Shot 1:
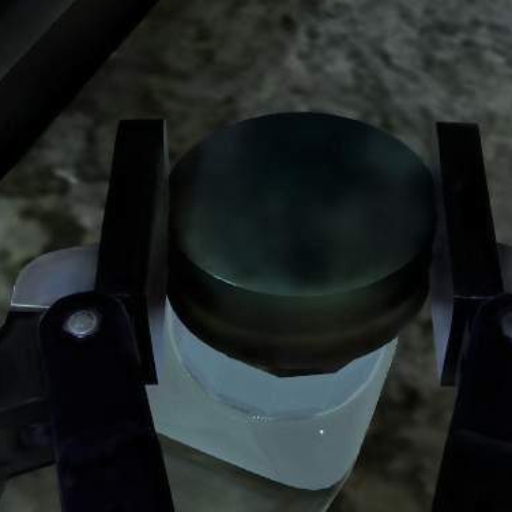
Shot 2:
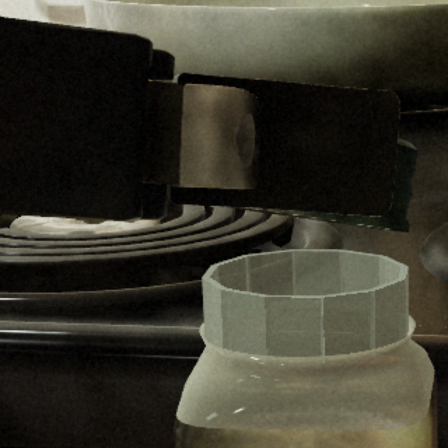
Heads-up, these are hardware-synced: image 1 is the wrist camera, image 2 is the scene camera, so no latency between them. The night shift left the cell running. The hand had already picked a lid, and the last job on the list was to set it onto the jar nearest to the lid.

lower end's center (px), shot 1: (298, 265)
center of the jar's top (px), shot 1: (288, 285)
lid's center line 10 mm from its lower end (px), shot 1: (298, 220)
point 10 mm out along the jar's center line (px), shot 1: (298, 253)
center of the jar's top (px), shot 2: (306, 271)
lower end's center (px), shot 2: (288, 216)
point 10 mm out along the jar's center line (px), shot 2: (305, 219)
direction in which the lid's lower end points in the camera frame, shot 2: [-0.15, 0.98, 0.11]
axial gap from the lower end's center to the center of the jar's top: 11 mm
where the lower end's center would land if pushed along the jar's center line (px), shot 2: (290, 272)
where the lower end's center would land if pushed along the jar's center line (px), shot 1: (287, 299)
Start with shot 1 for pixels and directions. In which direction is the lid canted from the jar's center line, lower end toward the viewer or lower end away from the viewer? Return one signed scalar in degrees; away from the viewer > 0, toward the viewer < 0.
-9
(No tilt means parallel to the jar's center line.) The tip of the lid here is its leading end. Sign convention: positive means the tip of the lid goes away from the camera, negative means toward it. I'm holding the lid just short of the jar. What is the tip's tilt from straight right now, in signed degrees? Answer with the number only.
-9
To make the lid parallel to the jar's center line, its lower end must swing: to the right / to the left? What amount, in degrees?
left, 12°
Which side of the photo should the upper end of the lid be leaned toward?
The right.
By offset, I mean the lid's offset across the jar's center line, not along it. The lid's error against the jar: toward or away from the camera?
Toward
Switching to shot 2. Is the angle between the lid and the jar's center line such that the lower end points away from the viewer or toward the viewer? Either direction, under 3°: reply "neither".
toward
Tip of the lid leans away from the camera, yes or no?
No
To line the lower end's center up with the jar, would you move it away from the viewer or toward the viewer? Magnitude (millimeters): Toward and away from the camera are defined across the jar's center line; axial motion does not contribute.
0 mm
